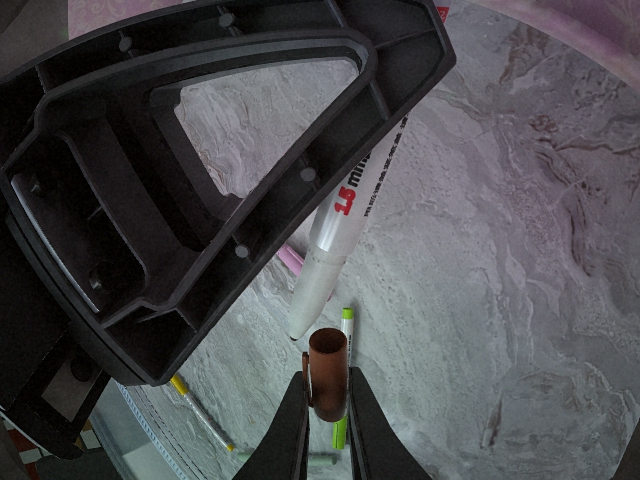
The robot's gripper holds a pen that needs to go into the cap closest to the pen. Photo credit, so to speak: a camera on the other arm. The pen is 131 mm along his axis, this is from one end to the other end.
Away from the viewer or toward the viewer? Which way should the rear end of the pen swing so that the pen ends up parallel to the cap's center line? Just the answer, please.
away
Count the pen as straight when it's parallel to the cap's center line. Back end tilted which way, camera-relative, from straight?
Toward the camera.
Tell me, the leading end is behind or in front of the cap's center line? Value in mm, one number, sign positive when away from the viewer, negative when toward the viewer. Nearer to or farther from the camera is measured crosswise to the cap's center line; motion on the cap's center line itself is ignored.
-1
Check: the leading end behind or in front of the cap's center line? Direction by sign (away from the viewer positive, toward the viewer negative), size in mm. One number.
-1
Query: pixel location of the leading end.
(293, 339)
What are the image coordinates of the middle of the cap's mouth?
(328, 340)
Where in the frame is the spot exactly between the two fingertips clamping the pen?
(424, 39)
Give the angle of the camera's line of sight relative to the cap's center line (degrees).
42.3
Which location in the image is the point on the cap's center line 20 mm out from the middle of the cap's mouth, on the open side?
(326, 283)
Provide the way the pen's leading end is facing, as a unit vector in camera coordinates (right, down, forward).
[-0.30, 0.84, 0.46]
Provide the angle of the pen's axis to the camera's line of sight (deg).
42.7
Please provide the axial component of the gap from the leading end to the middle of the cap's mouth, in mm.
3
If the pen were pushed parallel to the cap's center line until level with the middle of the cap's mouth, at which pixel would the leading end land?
(294, 347)
